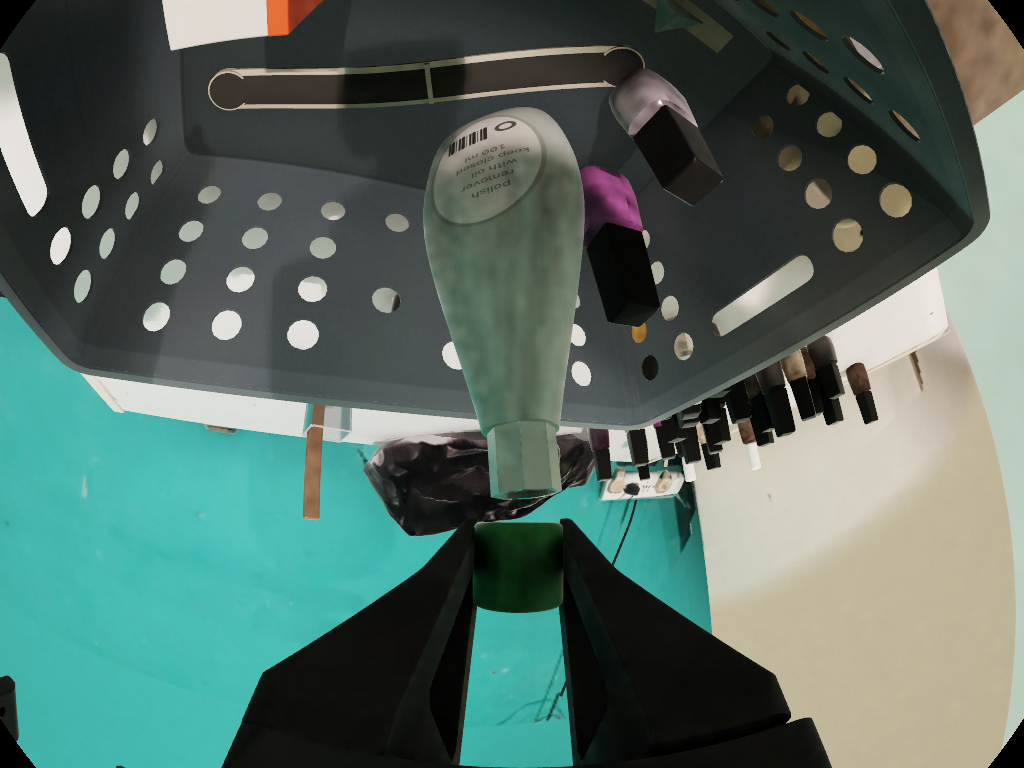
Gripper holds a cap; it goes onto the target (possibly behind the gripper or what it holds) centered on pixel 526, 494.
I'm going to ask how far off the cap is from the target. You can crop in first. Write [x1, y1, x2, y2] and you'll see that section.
[400, 470, 590, 660]
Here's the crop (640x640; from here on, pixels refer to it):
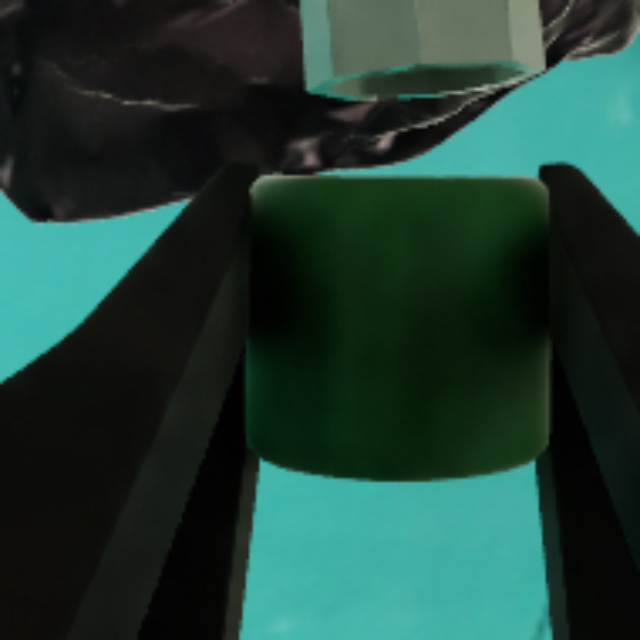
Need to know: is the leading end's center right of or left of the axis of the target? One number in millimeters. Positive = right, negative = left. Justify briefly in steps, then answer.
Leading end at (399, 176), target at (425, 82)
Gap along the axis ≈ 6.8 mm
Pushed straight on, it lands at (392, 89)
Its miss has a component of 34.0 px left
Scale that way ≈ 13.14 px/mm
Offset = 34.0 / 13.14 = 2.6 mm
Final answer: -2.6
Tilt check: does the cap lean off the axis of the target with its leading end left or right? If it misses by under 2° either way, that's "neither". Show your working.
Leading end at (399, 176)
20 mm back along its center line: (396, 432)
If it were straight, that would be at (420, 434)
The difference has a component of 23.7 px left
At about 13.38 px/mm, that's 23.7 / 13.38 = 1.8 mm
Its tail end leans asin(1.8 / 20) = 5° that way, so its leading end points right
Final answer: Right
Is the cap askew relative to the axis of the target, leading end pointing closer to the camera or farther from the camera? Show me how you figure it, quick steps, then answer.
If it were straight, the cap would be seen about 86° from end-on
It's seen about 90° from end-on
Its tail end leans 90 - 86 = 4° farther from the camera, so its leading end points closer to the camera
Final answer: Closer
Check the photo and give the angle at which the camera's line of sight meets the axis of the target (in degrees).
82
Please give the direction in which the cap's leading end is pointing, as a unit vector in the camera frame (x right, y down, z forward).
[0.01, -0.95, 0.33]
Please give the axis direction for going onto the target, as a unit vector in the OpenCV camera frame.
[-0.08, -0.92, 0.40]
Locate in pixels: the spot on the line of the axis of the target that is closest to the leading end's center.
(433, 171)
